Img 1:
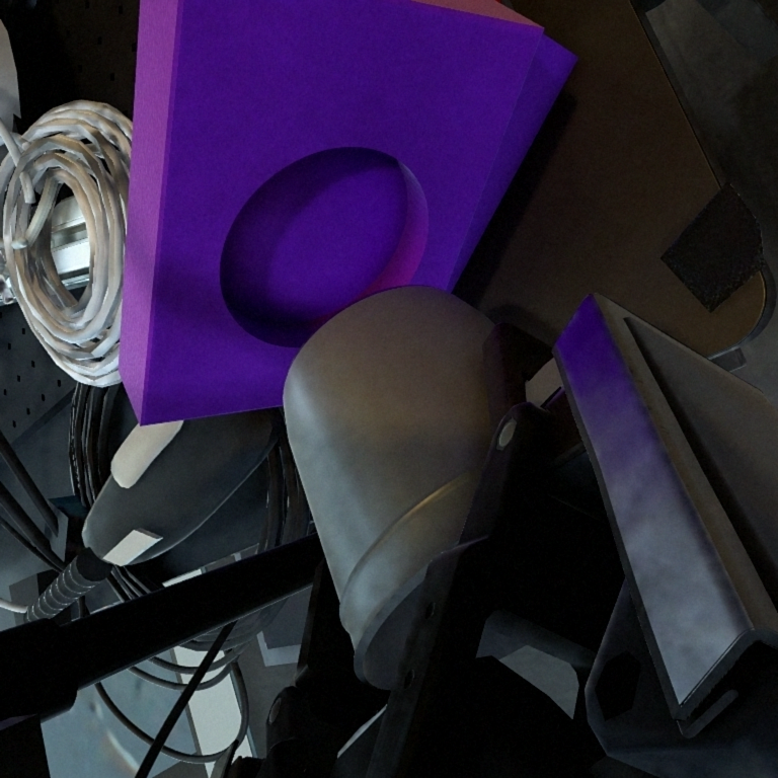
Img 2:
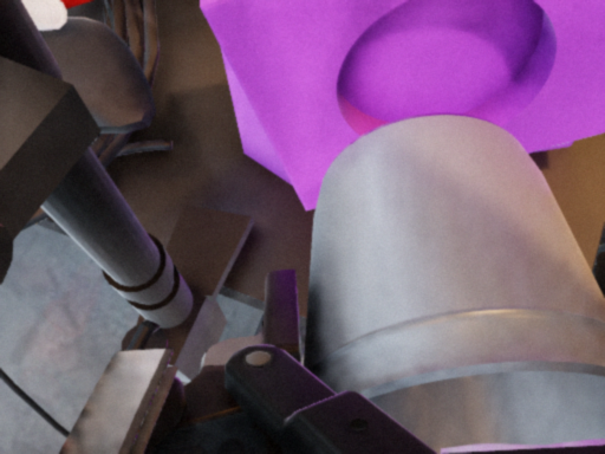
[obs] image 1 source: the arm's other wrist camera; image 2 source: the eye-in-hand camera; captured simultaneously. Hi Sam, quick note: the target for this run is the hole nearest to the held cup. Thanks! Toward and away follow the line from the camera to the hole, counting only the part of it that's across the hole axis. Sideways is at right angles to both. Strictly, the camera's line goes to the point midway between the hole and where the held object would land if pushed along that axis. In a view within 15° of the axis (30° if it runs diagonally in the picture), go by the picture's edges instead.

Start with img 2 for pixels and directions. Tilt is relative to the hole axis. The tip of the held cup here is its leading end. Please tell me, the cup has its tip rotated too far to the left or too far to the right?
Too far to the right.
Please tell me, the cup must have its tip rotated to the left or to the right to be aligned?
To the left.
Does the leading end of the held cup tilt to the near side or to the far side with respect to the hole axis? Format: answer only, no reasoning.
far side
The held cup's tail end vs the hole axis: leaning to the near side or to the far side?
near side
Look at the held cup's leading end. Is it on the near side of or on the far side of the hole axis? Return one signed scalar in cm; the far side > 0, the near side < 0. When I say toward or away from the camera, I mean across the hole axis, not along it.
0.2
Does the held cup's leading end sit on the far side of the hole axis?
yes
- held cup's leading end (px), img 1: (379, 366)
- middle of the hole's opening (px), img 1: (330, 256)
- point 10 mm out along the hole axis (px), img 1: (345, 275)
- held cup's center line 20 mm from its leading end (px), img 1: (412, 418)
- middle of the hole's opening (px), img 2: (444, 78)
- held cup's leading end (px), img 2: (421, 183)
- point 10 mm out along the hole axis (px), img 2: (452, 102)
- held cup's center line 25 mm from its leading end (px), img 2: (436, 258)
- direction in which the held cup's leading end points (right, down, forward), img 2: [-0.05, -0.81, 0.58]
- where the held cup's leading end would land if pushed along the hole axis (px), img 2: (399, 98)
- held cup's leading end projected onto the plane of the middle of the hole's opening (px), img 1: (328, 297)
